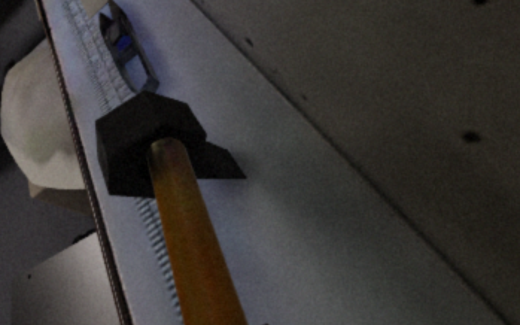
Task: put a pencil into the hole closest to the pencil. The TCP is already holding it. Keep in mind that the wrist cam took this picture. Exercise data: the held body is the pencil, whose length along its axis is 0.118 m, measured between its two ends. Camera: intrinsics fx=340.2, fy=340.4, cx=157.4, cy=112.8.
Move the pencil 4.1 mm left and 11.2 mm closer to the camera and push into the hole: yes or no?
No. That move goes the wrong way. Swing the pencil's rear end 7° right and 15° farther from the camera, pivoting on its leading end. Shift the pencil 4.1 mm left and 11.2 mm farther from the camera. Then slide it straight in.
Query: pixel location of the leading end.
(165, 151)
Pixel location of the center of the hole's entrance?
(157, 166)
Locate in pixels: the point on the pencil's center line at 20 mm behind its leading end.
(180, 201)
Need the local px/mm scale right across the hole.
3.1
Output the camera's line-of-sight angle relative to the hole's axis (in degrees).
56
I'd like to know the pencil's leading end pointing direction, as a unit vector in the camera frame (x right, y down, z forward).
[-0.16, -0.52, 0.84]
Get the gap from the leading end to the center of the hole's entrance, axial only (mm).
4.1
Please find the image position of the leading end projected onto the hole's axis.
(162, 175)
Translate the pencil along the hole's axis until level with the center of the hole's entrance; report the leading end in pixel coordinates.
(160, 141)
